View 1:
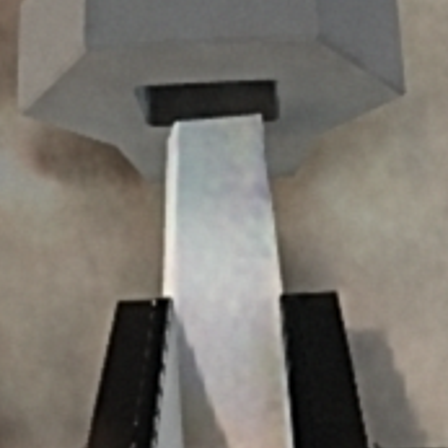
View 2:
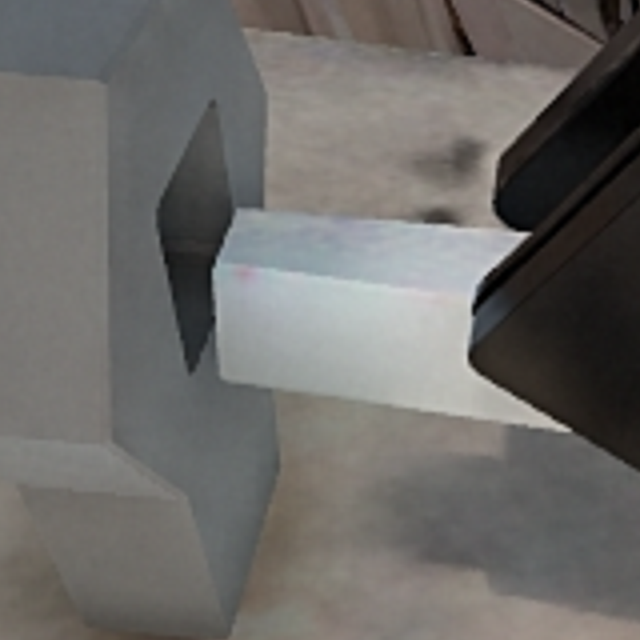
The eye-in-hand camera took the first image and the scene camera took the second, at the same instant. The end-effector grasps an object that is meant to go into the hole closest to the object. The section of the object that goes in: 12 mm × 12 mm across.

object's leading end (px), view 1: (213, 125)
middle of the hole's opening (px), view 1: (210, 104)
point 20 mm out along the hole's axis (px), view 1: (216, 268)
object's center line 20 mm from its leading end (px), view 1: (220, 282)
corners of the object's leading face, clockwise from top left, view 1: (175, 112), (263, 112), (246, 136), (166, 136)
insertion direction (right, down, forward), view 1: [-0.05, -0.98, 0.20]
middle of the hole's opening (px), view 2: (202, 237)
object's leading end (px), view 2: (222, 292)
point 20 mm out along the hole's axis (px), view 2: (443, 258)
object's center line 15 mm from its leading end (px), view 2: (395, 311)
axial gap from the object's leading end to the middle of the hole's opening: 1 mm
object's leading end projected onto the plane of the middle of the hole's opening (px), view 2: (212, 291)
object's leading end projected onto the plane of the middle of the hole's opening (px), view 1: (212, 118)
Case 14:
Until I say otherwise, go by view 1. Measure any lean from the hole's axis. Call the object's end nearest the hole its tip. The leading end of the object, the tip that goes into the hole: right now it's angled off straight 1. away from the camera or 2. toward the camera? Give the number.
2
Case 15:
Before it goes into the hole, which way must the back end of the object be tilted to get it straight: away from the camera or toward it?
The back end must be tilted 2.0° toward the camera.
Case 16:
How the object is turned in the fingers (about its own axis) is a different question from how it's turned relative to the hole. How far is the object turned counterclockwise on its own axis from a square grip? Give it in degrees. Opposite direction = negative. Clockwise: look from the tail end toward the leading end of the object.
-10.8
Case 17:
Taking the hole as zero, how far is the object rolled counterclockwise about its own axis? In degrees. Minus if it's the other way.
-10.5
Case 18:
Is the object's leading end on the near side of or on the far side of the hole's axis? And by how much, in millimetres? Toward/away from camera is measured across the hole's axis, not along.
far side, 6 mm
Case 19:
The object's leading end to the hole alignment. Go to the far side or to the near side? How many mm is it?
near side, 6 mm
